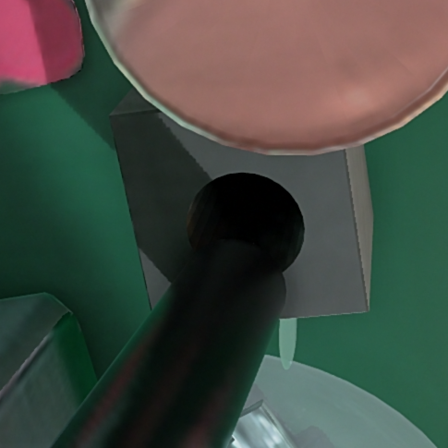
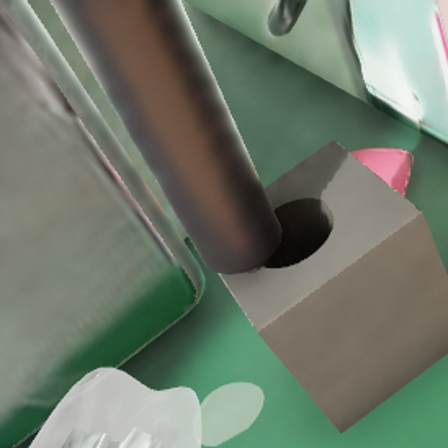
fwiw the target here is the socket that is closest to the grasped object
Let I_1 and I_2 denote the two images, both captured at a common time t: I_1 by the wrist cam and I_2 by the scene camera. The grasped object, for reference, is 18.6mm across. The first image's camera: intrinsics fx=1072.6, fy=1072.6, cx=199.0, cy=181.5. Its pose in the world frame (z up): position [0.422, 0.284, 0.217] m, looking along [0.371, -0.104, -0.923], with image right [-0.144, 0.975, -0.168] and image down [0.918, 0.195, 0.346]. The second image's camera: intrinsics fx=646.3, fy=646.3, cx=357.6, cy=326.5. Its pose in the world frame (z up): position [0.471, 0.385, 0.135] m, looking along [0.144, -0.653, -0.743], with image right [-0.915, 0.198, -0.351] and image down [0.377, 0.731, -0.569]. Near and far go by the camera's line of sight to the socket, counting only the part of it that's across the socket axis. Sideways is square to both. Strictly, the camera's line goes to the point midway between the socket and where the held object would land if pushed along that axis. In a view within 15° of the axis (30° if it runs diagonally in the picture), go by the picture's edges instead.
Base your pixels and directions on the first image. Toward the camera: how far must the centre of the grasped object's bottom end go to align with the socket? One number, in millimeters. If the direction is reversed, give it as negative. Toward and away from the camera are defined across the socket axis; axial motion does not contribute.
10.7
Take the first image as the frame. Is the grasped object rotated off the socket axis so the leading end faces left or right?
right
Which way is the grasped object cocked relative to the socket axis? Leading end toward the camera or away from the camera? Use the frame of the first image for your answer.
away
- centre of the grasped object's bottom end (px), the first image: [234, 287]
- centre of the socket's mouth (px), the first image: [245, 228]
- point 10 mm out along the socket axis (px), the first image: [237, 251]
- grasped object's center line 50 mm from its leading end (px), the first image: [166, 408]
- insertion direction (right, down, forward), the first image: [0.17, -0.35, 0.92]
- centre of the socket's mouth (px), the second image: [290, 232]
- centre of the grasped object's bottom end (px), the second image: [243, 246]
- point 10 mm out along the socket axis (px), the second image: [270, 199]
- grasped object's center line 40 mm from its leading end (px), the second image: [157, 78]
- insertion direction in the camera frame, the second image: [0.35, 0.57, 0.74]
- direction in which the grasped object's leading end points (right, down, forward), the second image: [0.25, 0.65, 0.71]
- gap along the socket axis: 1.7 mm
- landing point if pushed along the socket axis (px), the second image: [247, 251]
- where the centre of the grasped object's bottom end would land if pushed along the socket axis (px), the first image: [235, 283]
